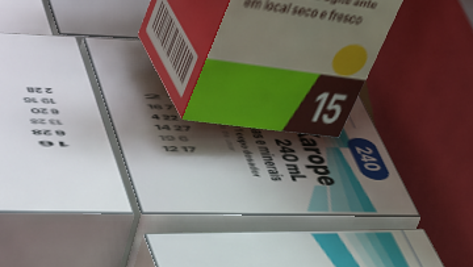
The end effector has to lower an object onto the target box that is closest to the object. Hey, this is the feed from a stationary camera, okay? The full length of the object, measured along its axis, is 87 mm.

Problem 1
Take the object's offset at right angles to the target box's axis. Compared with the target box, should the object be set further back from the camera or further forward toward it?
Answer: Further forward

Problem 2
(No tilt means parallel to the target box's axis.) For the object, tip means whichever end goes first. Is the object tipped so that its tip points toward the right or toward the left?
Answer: Its tip points toward the left.

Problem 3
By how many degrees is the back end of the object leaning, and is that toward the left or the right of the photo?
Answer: 5°, toward the right.

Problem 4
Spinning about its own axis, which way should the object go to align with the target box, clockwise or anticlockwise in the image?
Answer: It should go clockwise.

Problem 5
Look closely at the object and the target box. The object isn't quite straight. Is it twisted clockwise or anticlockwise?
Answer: anticlockwise

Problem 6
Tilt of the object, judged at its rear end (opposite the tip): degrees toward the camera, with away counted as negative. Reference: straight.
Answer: -6°

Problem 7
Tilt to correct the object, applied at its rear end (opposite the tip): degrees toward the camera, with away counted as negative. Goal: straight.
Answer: 6°

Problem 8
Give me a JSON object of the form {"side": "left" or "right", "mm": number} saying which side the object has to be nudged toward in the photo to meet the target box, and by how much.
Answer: {"side": "right", "mm": 4.8}

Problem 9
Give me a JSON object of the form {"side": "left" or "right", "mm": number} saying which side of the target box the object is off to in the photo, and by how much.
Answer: {"side": "left", "mm": 4.8}
